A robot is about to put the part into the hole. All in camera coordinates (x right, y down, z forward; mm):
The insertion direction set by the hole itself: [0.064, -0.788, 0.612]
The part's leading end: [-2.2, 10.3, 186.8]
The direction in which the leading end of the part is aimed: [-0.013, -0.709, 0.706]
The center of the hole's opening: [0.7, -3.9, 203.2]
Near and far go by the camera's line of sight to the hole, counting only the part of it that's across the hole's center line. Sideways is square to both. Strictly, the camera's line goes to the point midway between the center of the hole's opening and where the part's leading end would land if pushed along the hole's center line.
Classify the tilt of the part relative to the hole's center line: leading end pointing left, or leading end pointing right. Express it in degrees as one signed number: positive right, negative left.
-4
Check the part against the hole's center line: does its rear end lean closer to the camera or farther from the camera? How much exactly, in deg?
7° closer
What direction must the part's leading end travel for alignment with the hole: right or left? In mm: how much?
1.8 mm right
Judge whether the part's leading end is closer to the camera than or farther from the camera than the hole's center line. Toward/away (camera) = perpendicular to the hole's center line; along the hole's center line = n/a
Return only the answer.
Closer
